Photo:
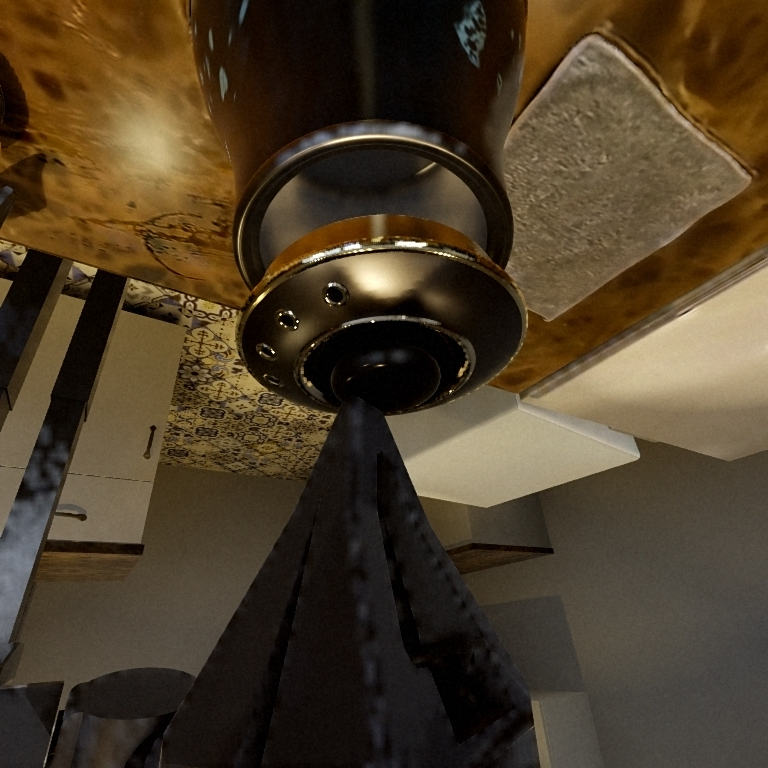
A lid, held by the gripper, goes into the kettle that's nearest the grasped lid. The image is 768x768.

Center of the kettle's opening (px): [375, 267]
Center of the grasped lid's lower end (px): [380, 311]
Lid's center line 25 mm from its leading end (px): [386, 383]
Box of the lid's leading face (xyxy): [258, 212, 498, 373]
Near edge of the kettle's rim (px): [366, 143]
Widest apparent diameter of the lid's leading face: 242 px
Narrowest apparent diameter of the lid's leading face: 159 px
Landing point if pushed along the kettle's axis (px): [376, 255]
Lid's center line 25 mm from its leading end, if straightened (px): [385, 383]
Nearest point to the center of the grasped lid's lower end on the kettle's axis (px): [379, 322]
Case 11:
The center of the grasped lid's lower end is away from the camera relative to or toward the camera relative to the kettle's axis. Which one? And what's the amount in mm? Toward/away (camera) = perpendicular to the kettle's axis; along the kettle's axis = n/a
Toward, 5.2 mm
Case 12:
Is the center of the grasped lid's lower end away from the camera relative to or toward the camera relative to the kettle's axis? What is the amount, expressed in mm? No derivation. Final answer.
Toward, 5.2 mm
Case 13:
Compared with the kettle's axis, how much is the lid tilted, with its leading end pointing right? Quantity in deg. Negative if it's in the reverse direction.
-1
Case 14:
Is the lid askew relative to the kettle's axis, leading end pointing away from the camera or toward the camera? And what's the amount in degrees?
Toward, 1 deg
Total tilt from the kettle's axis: 1 deg
